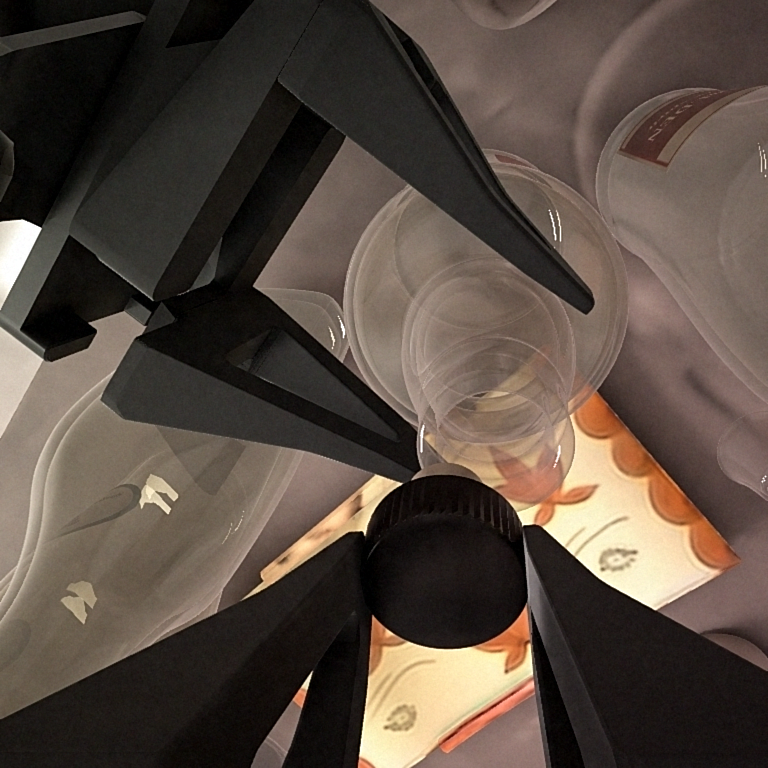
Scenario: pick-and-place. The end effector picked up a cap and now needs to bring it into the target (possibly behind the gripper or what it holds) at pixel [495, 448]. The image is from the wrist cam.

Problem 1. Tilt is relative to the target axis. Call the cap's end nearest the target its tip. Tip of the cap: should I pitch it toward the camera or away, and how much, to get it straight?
Away, 4°
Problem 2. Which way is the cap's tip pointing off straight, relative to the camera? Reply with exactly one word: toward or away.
toward
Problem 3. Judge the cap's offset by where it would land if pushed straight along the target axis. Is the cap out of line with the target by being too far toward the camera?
No
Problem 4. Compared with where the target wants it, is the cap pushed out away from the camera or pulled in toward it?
Pushed out
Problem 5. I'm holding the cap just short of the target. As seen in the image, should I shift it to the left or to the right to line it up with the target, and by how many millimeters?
To the right, 9.5 mm
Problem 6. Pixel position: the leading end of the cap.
(446, 494)
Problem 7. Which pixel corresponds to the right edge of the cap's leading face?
(486, 494)
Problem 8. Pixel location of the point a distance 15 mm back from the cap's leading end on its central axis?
(445, 540)
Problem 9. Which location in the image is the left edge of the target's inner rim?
(434, 448)
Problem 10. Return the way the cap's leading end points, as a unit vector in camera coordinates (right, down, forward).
[0.09, -0.42, 0.90]
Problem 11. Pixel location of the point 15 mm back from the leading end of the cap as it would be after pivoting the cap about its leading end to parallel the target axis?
(444, 535)
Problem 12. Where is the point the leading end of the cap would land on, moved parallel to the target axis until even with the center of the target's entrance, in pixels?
(446, 491)
